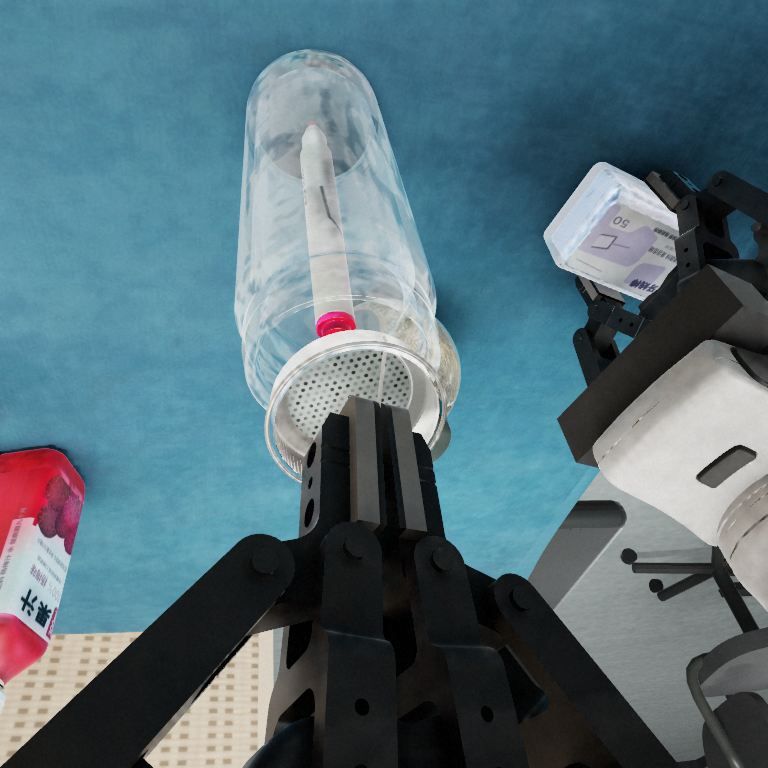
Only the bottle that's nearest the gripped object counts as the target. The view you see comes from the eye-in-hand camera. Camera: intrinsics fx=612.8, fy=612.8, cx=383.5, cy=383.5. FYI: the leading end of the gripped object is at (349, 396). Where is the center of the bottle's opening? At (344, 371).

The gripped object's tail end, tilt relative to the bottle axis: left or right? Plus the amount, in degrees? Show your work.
Leading end at (349, 396)
10 mm back along its center line: (356, 415)
If it were straight, that would be at (352, 421)
The difference has a component of 4.1 px right
At about 3.58 px/mm, that's 4.1 / 3.58 = 1.1 mm
Its tail end leans asin(1.1 / 10) = 6° that way, so its leading end points left
Answer: right, 6°
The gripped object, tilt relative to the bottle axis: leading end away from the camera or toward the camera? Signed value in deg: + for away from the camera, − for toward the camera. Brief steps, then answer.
Leading end at (349, 396)
10 mm back along its center line: (356, 415)
If it were straight, that would be at (352, 421)
The difference has a component of 4.7 px toward the camera
At about 2.34 px/mm, that's 4.7 / 2.34 = 2.0 mm
Its tail end leans asin(2.0 / 10) = 12° that way, so its leading end points away from the camera
Answer: 12
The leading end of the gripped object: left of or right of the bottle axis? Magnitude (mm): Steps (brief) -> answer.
Leading end at (349, 396), bottle at (344, 371)
Gap along the axis ≈ 9.9 mm
Pushed straight in, it lands at (346, 372)
Its miss has a component of 1.8 px right
Scale that way ≈ 3.31 px/mm
Offset = 1.8 / 3.31 = 0.5 mm
Answer: right, 0.5 mm
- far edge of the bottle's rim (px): (351, 428)
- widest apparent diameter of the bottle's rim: 178 px
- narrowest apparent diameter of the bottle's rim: 126 px
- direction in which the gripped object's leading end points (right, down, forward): [-0.23, -0.54, 0.81]
